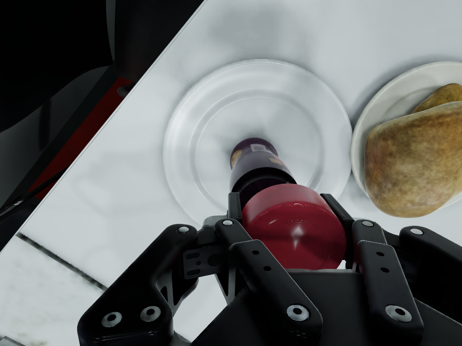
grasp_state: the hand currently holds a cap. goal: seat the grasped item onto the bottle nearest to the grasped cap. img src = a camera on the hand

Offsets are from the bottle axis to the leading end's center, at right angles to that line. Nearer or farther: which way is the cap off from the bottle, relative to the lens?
Nearer

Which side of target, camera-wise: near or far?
Near.

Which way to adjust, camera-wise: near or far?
Far.

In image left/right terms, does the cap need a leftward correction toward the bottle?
Yes
